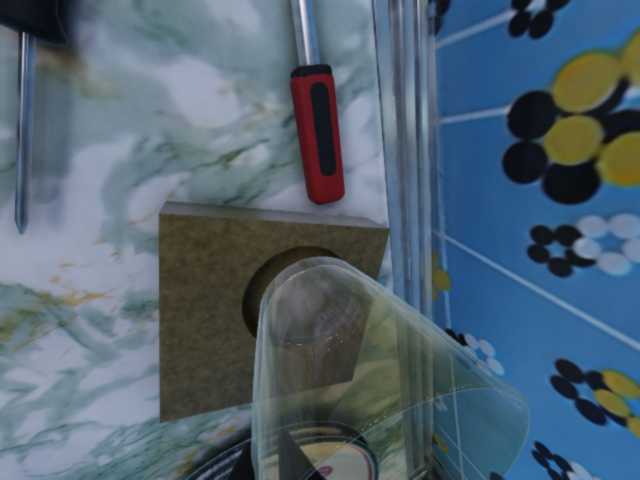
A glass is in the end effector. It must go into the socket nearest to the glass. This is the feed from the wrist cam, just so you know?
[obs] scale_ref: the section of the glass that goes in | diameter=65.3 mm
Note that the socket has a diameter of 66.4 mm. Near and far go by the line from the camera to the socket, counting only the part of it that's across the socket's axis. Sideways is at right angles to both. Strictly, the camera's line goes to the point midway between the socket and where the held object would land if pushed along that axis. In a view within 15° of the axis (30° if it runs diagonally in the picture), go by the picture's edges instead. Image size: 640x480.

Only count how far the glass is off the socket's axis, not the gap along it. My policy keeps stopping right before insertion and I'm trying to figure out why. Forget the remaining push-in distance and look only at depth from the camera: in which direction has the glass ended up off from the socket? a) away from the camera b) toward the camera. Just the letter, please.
a
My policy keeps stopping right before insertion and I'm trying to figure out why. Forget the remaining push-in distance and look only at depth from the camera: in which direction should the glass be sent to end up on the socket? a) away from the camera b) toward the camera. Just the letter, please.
b
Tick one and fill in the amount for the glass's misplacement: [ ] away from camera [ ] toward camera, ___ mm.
Away from camera, 4.0 mm
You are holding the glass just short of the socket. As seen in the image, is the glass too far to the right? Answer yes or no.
Yes
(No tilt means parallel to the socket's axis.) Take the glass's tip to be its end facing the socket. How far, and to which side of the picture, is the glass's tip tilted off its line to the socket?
5.9° to the right
